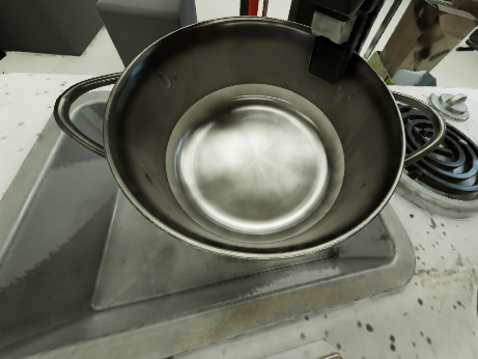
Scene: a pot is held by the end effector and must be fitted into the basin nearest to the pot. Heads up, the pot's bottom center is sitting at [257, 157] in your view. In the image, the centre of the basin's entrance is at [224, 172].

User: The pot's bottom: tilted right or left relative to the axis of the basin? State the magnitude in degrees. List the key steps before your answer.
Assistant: Bottom at [257, 157]
50 mm back along its center line: [263, 114]
If it were straight, that would be at [269, 105]
The difference has a component of 6.2 px left
At about 1.92 px/mm, that's 6.2 / 1.92 = 3.2 mm
Its tail end leans asin(3.2 / 50) = 4° that way, so its bottom points right
Answer: right, 4°
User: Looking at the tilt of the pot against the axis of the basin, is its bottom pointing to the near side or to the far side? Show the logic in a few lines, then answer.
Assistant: If it were straight, the pot would be seen about 35° from end-on
It's seen about 26° from end-on
Its tail end leans 35 - 26 = 9° to the near side, so its bottom points to the far side
Answer: far side
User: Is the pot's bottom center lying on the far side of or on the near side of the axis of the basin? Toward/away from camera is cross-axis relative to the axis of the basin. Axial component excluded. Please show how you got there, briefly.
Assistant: Bottom at [257, 157], basin at [224, 172]
Gap along the axis ≈ 10.4 mm
Pushed straight in, it lands at [255, 165]
Its miss has a component of 10.2 px to the far side
Scale that way ≈ 1.11 px/mm
Offset = 10.2 / 1.11 = 9.2 mm
Answer: far side
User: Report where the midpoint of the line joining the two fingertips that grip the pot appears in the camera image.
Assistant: [328, 70]
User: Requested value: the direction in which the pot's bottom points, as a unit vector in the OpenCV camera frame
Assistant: [-0.10, 0.43, 0.90]
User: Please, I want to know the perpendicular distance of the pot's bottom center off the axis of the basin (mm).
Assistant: 25.1 mm
